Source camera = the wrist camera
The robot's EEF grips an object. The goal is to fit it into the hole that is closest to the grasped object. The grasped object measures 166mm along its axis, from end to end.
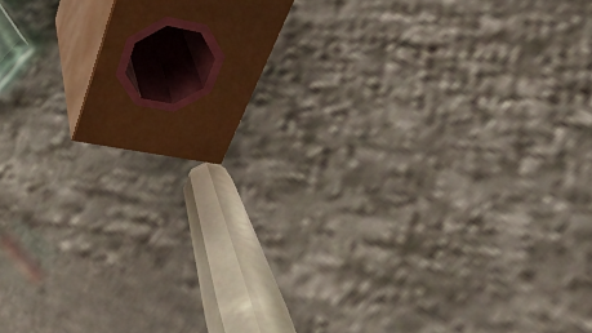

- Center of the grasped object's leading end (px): [206, 178]
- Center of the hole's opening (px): [170, 66]
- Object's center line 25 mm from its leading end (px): [242, 300]
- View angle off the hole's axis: 33 deg
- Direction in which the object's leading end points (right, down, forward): [-0.10, -0.63, 0.77]
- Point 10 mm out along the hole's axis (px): [180, 97]
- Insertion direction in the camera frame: [-0.12, -0.64, 0.76]
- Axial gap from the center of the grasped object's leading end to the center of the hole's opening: 0.028 m
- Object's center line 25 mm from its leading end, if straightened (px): [246, 300]
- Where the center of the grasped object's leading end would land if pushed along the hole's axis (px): [173, 78]
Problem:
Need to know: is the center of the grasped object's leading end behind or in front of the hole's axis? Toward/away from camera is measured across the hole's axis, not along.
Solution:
Behind
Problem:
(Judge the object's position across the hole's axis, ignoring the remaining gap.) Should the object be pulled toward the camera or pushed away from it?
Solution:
pulled
